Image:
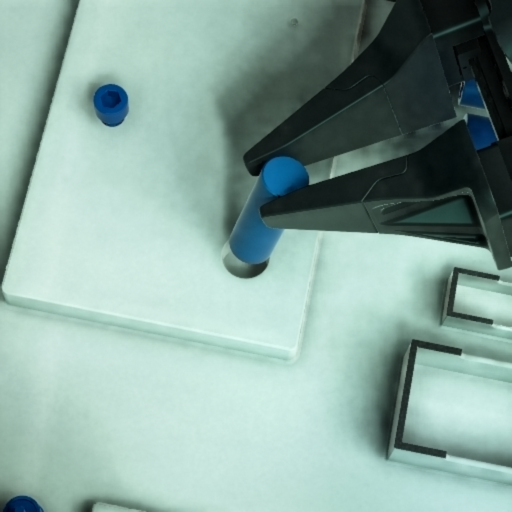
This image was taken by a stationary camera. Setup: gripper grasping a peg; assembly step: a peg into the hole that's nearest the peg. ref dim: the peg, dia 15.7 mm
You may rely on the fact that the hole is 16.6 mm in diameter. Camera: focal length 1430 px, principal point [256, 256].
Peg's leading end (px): [250, 244]
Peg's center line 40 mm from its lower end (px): [278, 190]
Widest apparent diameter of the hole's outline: 47 px
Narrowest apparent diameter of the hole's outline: 44 px
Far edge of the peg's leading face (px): [252, 224]
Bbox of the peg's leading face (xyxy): [229, 224, 272, 264]
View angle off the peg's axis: 30°
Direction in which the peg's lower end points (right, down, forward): [-0.23, 0.43, 0.87]
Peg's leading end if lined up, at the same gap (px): [246, 245]
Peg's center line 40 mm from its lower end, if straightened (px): [255, 200]
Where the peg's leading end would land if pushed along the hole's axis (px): [249, 254]

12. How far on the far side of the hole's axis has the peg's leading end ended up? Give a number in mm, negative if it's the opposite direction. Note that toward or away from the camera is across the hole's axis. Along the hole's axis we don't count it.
0.6

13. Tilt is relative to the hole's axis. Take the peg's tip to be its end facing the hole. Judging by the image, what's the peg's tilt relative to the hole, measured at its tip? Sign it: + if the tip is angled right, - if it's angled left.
-10°

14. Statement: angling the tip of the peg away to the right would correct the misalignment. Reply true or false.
true

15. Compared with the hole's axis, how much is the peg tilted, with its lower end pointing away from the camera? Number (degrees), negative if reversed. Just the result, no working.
-7
